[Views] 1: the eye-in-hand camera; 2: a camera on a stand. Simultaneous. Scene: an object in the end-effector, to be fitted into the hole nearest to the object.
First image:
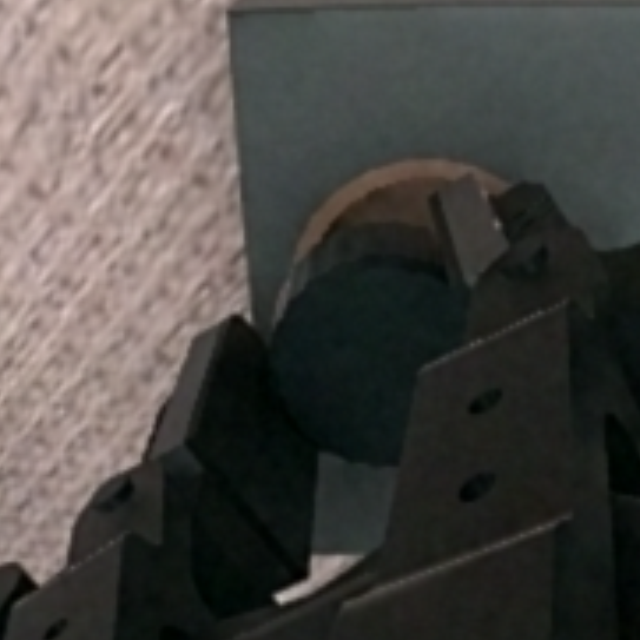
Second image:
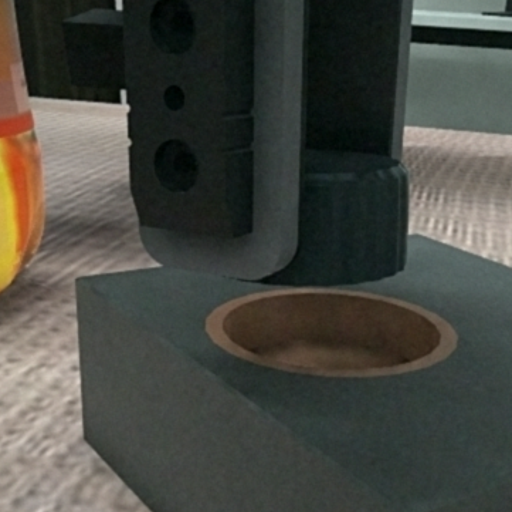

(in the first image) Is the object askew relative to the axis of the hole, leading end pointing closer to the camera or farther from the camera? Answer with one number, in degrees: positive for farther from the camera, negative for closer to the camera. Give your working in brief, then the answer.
If it were straight, the object would be seen about 26° from end-on
It's seen about 22° from end-on
Its tail end leans 26 - 22 = 4° closer to the camera, so its leading end points farther from the camera
Final answer: 4
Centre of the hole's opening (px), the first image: [426, 290]
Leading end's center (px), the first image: [386, 327]
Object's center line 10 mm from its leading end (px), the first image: [386, 356]
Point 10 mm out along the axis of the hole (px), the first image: [429, 318]
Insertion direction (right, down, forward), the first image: [-0.01, -0.42, 0.91]
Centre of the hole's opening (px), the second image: [331, 327]
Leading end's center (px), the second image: [304, 260]
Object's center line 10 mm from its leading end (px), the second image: [305, 195]
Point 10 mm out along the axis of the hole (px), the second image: [335, 268]
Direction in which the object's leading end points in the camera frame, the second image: [-0.02, 0.93, 0.36]
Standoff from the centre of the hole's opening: 12.0 mm
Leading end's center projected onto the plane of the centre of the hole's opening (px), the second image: [300, 333]
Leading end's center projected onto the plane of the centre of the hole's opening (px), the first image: [385, 292]

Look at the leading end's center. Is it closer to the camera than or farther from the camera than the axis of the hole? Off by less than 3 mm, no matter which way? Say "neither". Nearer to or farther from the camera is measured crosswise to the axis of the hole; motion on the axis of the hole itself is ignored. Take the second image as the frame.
Closer
